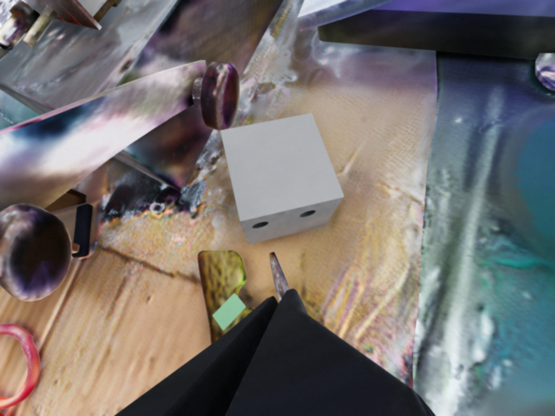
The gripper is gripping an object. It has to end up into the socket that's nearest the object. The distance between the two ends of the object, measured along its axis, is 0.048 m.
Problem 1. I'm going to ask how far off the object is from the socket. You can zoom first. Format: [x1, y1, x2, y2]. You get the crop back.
[220, 200, 330, 310]
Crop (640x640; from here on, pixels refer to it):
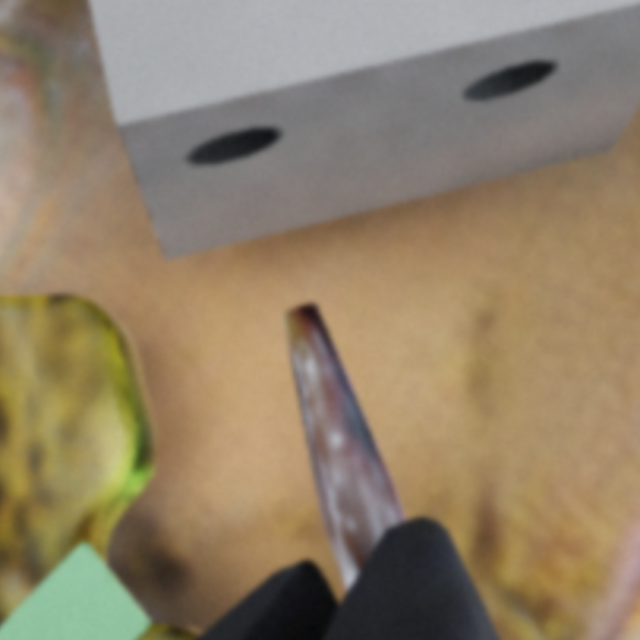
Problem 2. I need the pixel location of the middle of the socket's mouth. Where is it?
[234, 146]
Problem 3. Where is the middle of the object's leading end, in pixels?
[298, 308]
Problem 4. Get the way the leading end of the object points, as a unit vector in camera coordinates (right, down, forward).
[-0.29, -0.83, 0.47]
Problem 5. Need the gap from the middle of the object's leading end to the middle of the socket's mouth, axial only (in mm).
13.9
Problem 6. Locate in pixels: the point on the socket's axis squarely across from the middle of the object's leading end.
[276, 319]
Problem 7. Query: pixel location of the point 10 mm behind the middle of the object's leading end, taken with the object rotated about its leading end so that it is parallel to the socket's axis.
[333, 444]
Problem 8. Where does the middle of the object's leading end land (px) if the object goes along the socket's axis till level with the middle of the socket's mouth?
[254, 133]
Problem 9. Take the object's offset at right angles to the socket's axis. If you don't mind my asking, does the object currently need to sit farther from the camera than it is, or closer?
farther
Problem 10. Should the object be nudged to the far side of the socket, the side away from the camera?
Yes
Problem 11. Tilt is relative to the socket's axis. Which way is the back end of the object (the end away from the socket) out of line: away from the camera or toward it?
Toward it
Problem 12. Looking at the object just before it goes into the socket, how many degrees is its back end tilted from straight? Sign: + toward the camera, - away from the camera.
+7°
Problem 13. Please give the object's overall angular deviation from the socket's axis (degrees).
8
